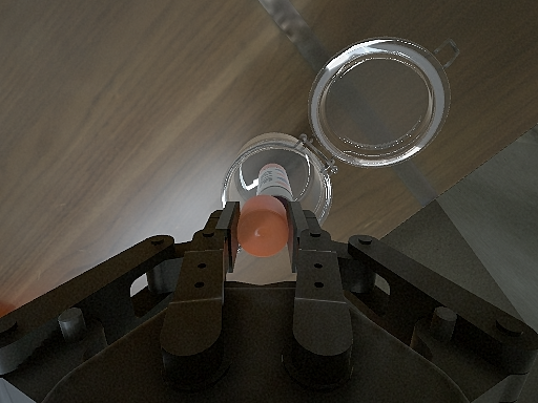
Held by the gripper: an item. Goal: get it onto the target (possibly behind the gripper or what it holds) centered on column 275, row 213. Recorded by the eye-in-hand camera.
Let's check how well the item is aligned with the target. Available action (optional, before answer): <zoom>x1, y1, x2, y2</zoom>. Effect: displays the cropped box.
<zoom>210, 160, 320, 270</zoom>
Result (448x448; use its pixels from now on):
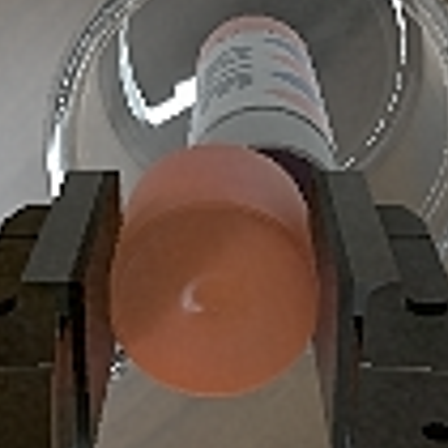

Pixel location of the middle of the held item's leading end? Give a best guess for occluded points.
[216, 232]

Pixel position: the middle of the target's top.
[266, 219]

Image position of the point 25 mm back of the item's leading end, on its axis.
[213, 306]

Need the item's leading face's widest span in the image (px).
188 px

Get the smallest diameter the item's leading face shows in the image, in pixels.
174 px

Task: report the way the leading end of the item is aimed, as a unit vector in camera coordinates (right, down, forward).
[-0.01, -0.32, 0.95]

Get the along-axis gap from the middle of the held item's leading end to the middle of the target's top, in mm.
11.6 mm

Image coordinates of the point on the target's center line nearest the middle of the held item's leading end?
[268, 248]

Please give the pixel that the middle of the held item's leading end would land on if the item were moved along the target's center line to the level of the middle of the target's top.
[217, 204]

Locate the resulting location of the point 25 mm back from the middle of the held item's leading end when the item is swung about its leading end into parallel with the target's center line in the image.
[213, 306]

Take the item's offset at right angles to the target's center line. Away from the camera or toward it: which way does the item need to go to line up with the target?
away

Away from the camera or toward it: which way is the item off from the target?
toward

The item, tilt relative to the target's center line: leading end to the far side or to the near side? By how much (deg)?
0 deg
